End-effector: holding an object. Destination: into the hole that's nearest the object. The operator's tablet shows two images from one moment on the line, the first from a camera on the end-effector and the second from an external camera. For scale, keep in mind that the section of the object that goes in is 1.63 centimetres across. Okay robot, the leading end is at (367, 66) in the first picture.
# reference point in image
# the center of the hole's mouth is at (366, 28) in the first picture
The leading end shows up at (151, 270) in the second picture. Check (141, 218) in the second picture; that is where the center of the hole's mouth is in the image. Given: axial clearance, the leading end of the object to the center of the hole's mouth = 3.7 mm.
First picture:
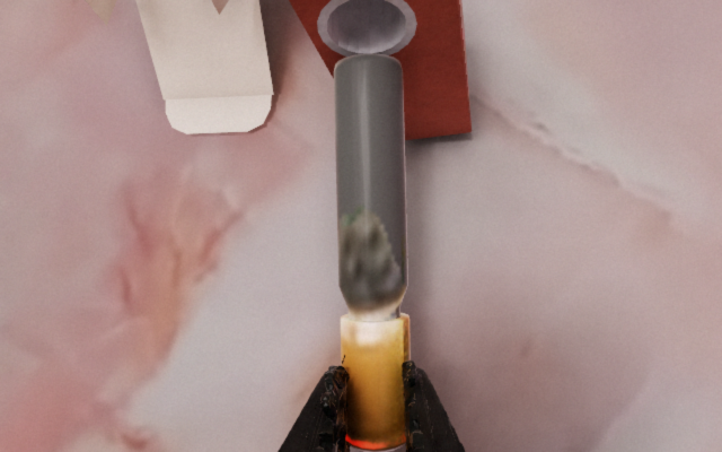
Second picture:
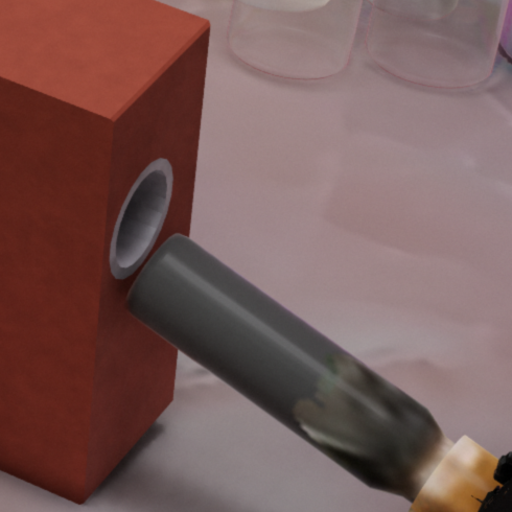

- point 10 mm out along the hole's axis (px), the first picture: (366, 67)
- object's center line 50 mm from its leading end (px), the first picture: (372, 278)
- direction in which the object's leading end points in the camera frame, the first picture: [-0.02, -1.00, 0.01]
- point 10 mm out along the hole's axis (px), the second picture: (193, 239)
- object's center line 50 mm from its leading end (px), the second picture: (390, 443)
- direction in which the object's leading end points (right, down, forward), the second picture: [-0.79, -0.57, 0.21]
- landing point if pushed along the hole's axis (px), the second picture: (132, 262)
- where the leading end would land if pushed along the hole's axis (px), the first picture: (367, 52)
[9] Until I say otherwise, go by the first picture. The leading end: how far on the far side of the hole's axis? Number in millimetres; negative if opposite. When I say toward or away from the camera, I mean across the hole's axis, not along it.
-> 8
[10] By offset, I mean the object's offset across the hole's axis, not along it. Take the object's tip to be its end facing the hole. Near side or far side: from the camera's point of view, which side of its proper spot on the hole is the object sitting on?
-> Far side
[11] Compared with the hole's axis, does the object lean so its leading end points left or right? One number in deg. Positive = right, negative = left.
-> -1
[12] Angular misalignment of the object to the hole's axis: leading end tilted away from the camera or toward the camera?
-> toward
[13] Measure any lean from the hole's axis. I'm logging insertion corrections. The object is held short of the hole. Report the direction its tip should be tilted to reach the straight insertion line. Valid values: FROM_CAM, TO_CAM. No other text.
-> FROM_CAM
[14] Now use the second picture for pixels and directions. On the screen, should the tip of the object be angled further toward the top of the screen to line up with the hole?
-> No
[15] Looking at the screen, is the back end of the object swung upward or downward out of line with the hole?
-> downward
